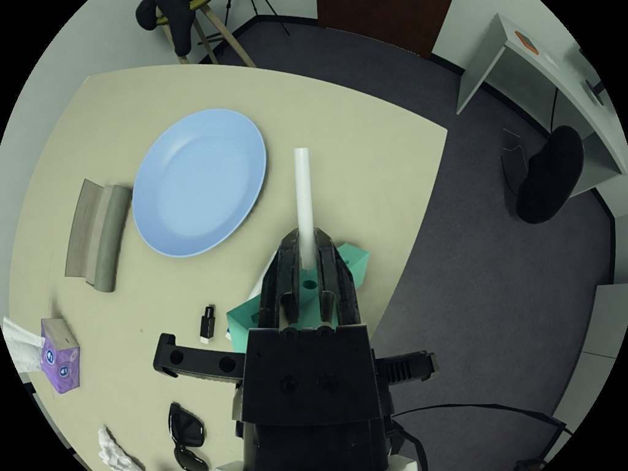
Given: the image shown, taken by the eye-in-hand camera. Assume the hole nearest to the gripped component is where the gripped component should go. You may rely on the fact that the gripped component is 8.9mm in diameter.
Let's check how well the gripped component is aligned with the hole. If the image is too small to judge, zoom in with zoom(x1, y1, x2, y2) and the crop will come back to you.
zoom(250, 220, 350, 320)
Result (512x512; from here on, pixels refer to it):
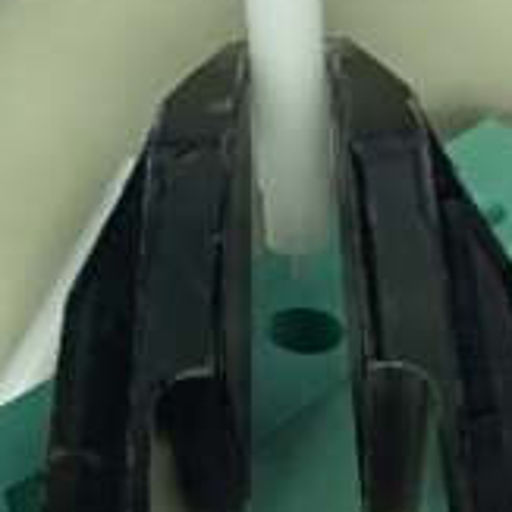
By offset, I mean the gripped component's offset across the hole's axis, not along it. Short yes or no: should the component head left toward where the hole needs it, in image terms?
No
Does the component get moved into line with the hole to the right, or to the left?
right
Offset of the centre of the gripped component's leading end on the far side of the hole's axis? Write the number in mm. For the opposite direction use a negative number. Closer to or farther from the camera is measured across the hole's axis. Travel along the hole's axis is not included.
9.2
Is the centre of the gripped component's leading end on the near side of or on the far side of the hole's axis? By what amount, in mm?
far side, 9.2 mm
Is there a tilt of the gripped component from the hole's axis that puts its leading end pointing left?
no
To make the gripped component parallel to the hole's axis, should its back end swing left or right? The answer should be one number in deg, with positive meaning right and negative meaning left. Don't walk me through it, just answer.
8
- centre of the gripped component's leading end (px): [301, 277]
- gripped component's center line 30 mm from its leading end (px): [287, 57]
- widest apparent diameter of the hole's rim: 80 px
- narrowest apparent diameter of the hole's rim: 46 px
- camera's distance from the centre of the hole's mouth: 14.0 cm
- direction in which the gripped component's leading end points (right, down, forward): [0.05, 0.93, 0.38]
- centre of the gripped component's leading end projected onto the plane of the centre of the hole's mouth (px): [300, 288]
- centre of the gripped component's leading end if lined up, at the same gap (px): [306, 319]
